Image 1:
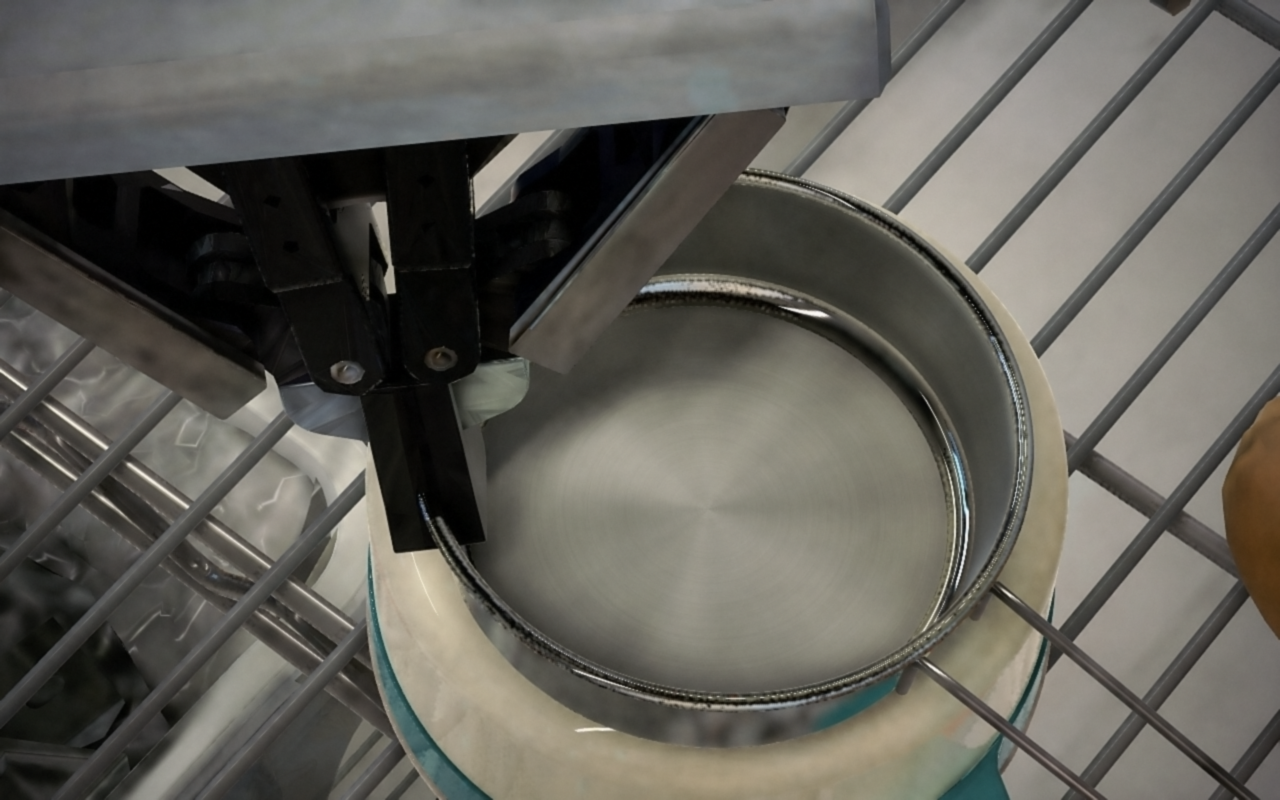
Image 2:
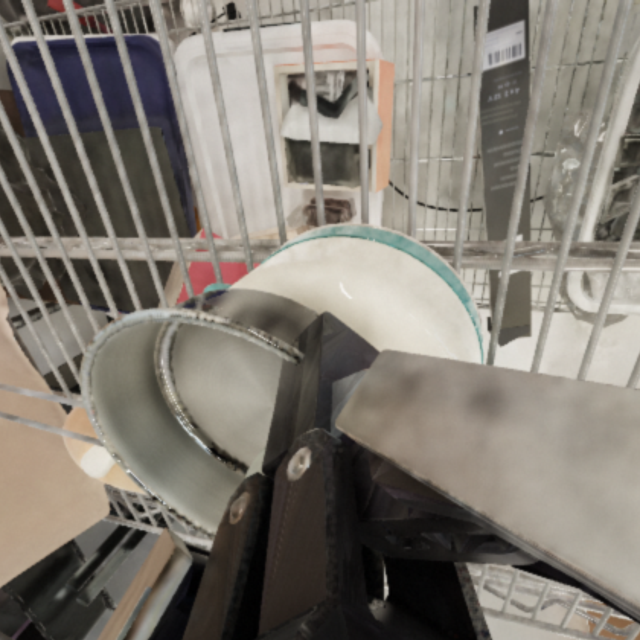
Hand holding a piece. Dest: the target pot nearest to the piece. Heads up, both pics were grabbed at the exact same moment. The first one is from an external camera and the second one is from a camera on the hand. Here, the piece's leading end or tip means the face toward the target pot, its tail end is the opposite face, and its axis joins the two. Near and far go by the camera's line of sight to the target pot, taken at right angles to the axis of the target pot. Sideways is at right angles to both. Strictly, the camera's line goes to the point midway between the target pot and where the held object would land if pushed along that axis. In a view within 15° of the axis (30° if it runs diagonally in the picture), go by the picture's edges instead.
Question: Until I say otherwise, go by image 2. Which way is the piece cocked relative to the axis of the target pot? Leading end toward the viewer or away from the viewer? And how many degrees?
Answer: 3° toward
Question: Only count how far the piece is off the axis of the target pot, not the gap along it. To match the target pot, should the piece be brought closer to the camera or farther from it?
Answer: Farther
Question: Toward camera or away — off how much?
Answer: 10.2 mm toward the camera.
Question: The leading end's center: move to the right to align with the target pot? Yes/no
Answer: Yes
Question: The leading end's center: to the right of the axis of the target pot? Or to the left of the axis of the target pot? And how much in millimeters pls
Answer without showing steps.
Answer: 18.3 mm left
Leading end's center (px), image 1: (707, 513)
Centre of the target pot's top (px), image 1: (719, 444)
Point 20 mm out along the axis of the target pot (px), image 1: (723, 385)
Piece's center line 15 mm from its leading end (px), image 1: (714, 468)
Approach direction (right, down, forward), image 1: [-0.01, 0.49, 0.87]
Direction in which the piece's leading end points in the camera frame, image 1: [-0.07, 0.51, 0.86]
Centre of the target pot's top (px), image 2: (321, 421)
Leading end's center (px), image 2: (274, 403)
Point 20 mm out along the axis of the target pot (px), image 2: (303, 457)
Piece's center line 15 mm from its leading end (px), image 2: (253, 433)
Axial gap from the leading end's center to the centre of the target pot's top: 14.0 mm
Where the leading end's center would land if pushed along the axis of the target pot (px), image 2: (289, 381)
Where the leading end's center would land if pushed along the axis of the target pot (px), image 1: (704, 552)
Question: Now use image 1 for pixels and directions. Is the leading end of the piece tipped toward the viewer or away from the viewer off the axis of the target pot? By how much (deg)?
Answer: 1° toward
